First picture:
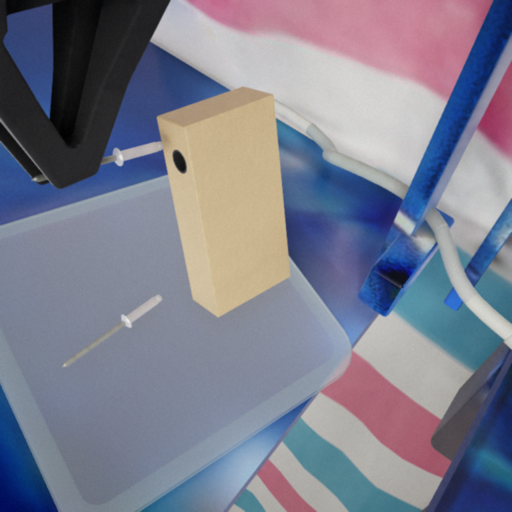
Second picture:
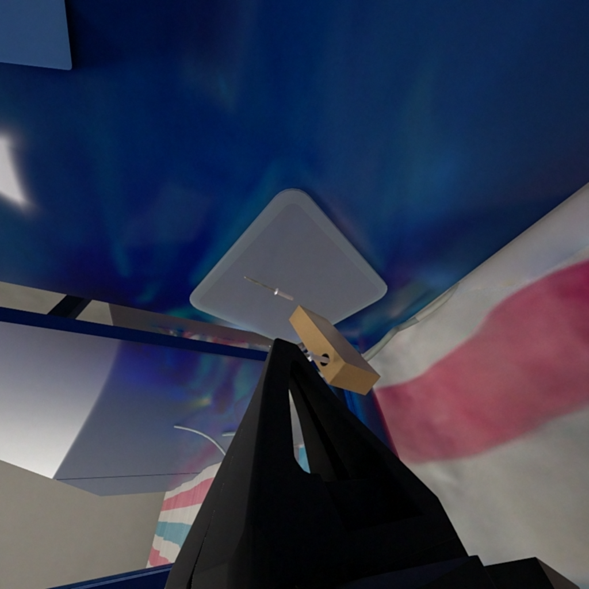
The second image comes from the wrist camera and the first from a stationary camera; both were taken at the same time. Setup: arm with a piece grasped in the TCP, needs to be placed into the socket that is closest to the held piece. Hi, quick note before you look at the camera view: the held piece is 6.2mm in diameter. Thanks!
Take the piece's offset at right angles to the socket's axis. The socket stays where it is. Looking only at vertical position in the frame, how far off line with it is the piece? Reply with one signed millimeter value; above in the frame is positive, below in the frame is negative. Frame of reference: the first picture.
+7 mm
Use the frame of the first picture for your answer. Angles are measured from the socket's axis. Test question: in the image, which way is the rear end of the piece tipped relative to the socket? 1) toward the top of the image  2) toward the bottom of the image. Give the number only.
1
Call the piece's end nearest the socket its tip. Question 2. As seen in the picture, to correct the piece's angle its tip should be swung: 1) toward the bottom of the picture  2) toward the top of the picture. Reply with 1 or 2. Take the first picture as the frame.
2
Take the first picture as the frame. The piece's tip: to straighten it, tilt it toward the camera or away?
Toward, by 4°.
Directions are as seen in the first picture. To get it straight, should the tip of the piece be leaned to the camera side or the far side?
Lean it 4° to the camera side.
